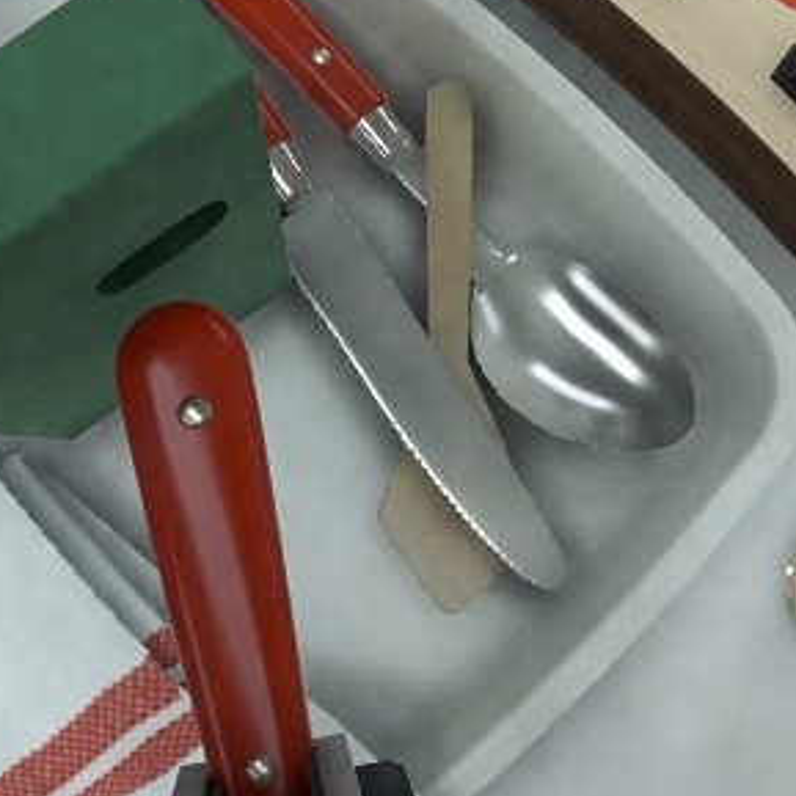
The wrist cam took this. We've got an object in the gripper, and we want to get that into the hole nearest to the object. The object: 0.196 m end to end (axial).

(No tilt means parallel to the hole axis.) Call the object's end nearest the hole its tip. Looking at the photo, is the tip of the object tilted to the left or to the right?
To the right.
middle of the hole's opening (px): (163, 249)
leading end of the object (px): (170, 304)
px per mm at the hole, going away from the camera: 2.1
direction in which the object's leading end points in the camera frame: [-0.20, -0.96, 0.19]
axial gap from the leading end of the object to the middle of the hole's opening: 6.9 mm
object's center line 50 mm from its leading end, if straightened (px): (369, 593)
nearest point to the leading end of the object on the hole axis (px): (190, 287)
